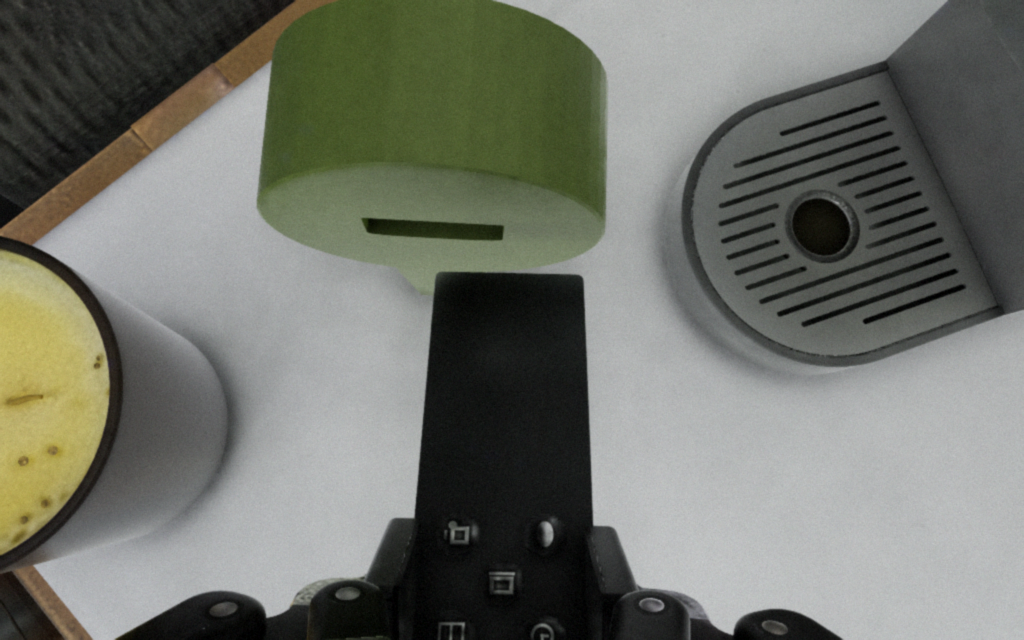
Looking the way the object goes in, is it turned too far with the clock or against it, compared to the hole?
Against it
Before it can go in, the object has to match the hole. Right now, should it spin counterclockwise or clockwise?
clockwise
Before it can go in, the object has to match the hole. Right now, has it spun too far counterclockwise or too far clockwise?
counterclockwise
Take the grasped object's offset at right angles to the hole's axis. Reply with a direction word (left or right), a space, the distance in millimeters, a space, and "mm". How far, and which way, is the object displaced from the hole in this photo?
right 21.6 mm
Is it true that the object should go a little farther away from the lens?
Yes
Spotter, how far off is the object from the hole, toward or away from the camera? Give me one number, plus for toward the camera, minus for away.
+10.7 mm
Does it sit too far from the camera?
No.
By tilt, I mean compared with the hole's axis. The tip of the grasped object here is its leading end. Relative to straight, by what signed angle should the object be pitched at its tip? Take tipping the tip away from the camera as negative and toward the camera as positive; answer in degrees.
+21°
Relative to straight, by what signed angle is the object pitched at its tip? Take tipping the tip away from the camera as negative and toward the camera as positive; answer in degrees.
-21°
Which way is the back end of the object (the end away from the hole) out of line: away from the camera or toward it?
Toward it
